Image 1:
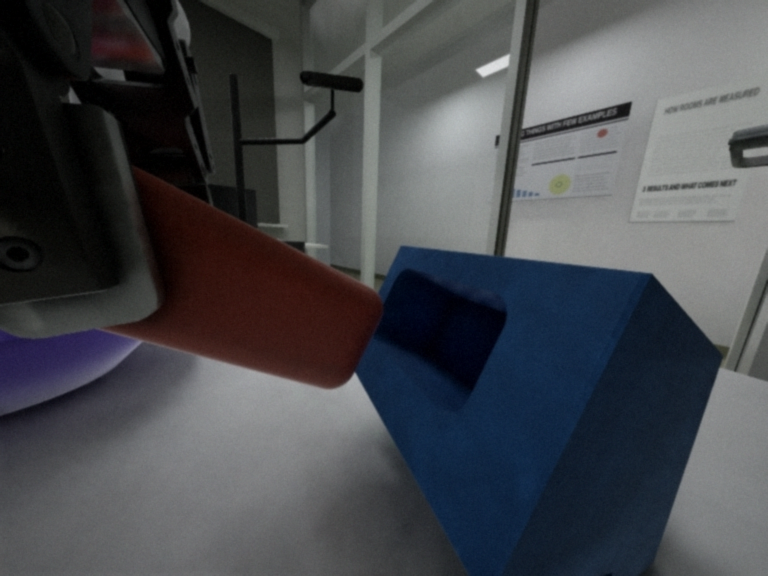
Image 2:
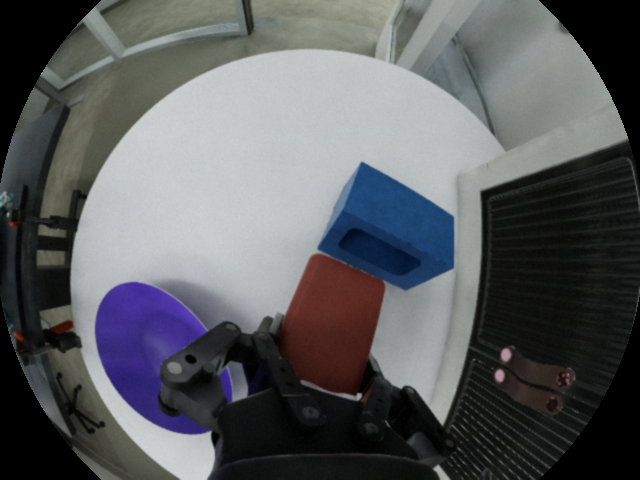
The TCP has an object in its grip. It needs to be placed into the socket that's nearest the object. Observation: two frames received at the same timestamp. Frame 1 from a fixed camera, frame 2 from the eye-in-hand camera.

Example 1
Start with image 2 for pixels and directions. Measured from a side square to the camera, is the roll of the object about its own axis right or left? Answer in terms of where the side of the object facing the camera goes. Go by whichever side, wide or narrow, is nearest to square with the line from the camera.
right
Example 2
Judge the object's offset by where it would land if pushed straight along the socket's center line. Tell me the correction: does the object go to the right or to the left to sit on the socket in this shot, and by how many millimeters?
To the right, 22.6 millimeters
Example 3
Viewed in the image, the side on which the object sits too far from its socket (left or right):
Left
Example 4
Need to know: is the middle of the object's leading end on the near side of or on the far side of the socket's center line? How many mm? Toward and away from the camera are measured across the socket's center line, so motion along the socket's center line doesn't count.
far side, 7.5 mm
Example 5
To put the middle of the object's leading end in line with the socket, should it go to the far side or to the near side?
near side
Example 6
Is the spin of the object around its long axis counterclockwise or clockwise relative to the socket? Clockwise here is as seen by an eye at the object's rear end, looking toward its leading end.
counterclockwise
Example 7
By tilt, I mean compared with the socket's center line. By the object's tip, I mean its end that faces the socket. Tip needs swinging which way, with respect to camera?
Toward the camera.
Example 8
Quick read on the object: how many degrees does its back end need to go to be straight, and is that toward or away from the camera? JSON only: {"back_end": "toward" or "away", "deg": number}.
{"back_end": "away", "deg": 2.2}
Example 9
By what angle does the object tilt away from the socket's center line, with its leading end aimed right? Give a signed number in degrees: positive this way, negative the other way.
-1.1
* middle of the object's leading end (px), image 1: (345, 322)
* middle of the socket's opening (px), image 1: (419, 321)
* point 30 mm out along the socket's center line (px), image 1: (351, 292)
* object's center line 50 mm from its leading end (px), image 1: (215, 268)
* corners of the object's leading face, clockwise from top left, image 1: (342, 282), (390, 309), (350, 389), (317, 330)
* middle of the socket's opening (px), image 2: (379, 254)
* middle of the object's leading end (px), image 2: (346, 271)
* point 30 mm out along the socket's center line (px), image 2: (371, 287)
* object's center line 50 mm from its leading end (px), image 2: (326, 329)
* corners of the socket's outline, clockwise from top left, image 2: (352, 225), (425, 263), (399, 277), (335, 246)
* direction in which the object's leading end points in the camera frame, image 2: [0.32, -0.78, 0.54]
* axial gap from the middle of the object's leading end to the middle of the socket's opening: 20.1 mm
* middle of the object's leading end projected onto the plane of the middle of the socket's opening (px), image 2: (352, 251)
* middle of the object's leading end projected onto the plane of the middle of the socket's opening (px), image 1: (384, 336)
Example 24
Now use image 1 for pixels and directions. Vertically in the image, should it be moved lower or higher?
Higher
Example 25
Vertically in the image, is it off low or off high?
Low
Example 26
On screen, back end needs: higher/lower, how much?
Lower, 2.4°
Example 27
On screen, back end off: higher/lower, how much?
Higher, 2.4°
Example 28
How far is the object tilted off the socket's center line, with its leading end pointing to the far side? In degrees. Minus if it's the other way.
0.7
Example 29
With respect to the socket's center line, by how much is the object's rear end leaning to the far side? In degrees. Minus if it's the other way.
-0.7
